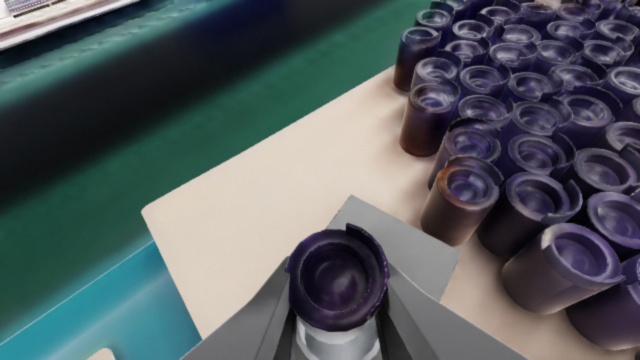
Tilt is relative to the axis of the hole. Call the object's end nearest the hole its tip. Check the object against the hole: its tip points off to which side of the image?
Left
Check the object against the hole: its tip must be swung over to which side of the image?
Right
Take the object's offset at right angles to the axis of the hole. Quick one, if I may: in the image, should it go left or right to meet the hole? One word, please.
right
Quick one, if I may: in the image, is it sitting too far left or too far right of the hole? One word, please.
left
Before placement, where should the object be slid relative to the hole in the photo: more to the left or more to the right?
It should be slid more to the right.
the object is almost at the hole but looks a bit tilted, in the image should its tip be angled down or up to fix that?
its tip should be angled down.
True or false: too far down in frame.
False
